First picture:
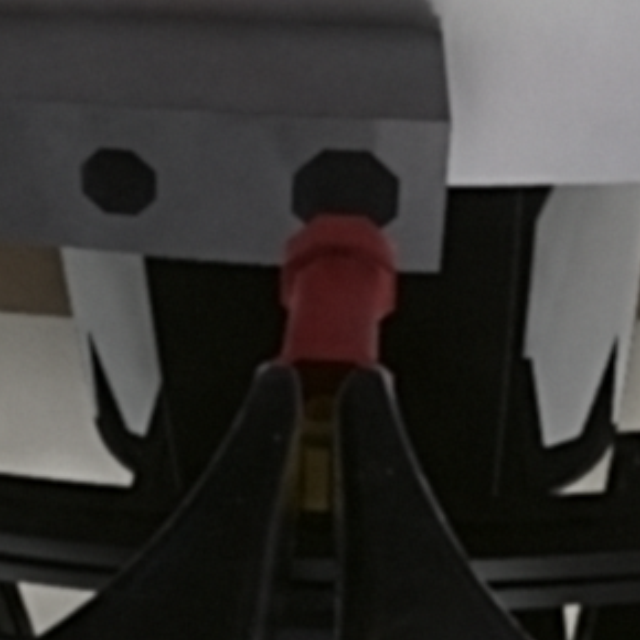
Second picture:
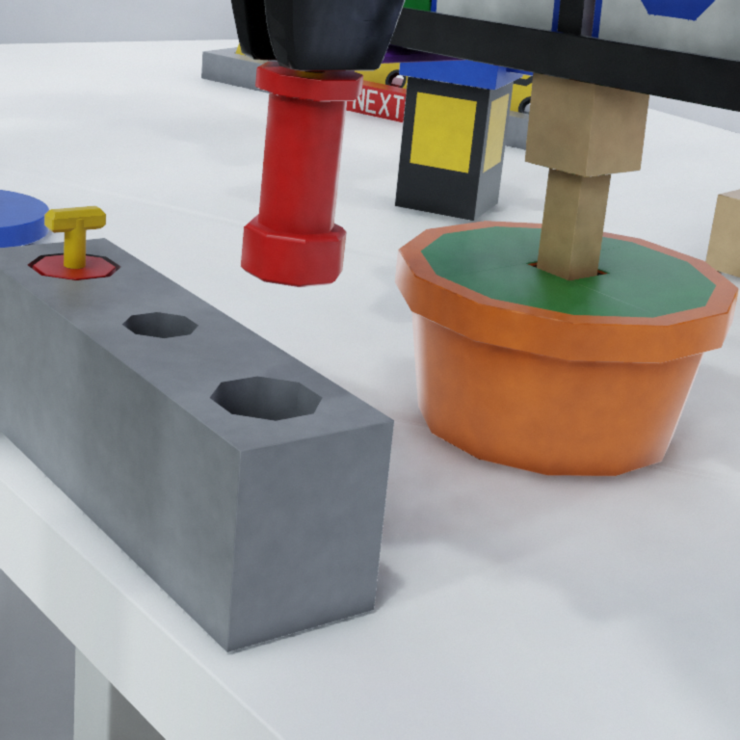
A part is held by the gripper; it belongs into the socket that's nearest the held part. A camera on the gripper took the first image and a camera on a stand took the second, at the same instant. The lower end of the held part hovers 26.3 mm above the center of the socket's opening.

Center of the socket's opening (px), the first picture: (345, 196)
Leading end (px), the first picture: (341, 258)
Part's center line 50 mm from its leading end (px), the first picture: (319, 456)
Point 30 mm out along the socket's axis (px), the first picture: (337, 286)
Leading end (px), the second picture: (291, 273)
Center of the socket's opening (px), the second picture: (266, 397)
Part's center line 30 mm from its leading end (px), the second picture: (305, 122)
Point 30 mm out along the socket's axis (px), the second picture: (276, 256)
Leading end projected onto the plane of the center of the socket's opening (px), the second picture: (282, 395)
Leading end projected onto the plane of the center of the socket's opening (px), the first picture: (347, 181)
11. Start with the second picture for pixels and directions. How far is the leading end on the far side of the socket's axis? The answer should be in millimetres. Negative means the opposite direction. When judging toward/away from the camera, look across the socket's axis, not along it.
1.6
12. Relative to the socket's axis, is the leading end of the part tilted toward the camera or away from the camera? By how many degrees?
Toward, 1°
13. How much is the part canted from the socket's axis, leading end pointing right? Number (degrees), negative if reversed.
-1
